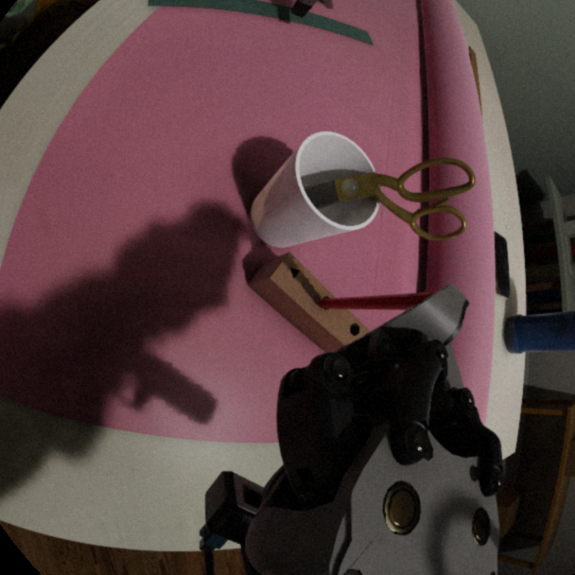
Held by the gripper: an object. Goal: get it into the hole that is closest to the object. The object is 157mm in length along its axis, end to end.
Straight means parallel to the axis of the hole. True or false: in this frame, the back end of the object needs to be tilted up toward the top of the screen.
True
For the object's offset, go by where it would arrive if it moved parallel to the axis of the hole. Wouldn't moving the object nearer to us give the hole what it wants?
No
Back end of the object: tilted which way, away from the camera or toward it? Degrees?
Toward the camera, 13°
